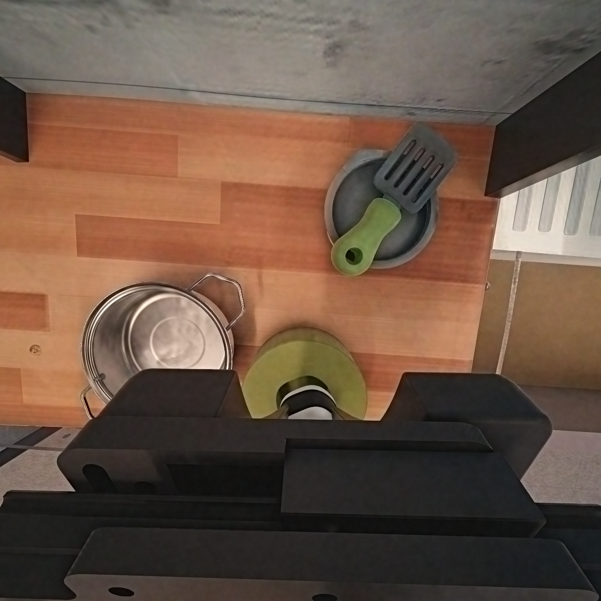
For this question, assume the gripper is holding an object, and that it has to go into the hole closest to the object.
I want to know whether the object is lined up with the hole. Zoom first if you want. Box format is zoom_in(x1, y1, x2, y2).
zoom_in(260, 330, 390, 460)
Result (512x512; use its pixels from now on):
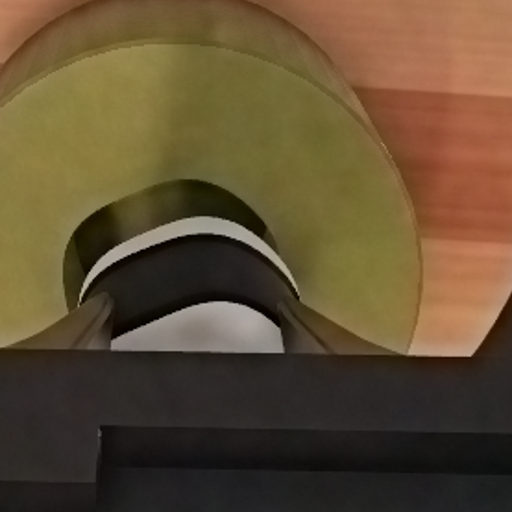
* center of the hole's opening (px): (171, 283)
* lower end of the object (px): (188, 313)
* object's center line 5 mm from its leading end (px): (189, 331)
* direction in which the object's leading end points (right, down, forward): [0.00, -0.13, 0.99]
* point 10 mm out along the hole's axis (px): (172, 317)
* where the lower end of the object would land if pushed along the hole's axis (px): (187, 297)
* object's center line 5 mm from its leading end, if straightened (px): (189, 331)
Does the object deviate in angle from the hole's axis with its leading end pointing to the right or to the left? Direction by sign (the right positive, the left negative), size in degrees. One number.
0
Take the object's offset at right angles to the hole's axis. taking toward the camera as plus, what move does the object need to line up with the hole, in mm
+3 mm
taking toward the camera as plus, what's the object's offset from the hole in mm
-3 mm
